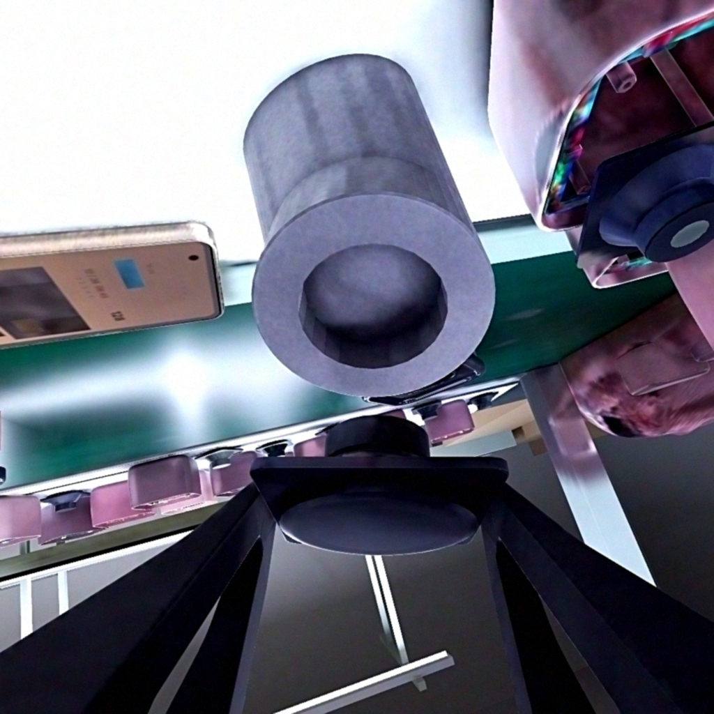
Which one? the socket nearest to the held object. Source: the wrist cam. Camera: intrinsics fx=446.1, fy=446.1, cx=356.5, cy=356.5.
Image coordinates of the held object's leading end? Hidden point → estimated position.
[376, 439]

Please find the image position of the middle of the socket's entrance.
[372, 312]

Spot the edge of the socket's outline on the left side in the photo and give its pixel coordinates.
[298, 315]

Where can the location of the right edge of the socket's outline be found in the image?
[448, 310]

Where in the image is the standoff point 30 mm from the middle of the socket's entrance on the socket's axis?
[374, 382]

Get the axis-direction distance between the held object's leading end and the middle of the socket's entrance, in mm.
30.1 mm

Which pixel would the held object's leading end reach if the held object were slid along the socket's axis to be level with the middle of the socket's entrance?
[374, 366]

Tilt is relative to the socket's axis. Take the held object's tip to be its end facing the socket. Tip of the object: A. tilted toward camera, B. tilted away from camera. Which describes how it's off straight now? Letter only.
A

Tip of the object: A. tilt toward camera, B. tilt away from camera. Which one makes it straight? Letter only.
B

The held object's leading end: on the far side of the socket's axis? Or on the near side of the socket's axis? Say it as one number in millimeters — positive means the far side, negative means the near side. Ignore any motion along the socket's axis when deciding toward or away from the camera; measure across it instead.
+21.0

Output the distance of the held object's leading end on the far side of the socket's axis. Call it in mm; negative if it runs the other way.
+21.0

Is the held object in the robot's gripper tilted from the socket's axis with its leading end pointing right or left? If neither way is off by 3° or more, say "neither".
neither
